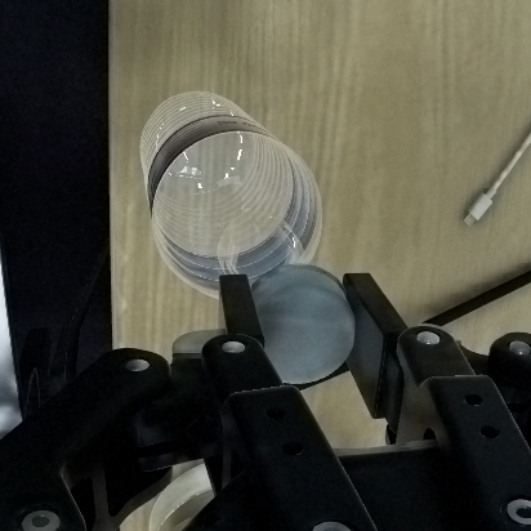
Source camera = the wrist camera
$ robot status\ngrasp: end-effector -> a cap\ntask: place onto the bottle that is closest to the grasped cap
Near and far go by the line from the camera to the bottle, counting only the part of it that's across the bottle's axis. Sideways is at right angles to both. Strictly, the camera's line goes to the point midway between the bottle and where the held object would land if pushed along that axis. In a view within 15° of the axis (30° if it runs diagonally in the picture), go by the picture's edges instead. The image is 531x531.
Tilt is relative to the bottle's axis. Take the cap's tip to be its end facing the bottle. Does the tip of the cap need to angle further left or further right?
Further left
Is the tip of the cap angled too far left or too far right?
Too far right
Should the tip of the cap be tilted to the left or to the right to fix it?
The tip should be tilted to the left.
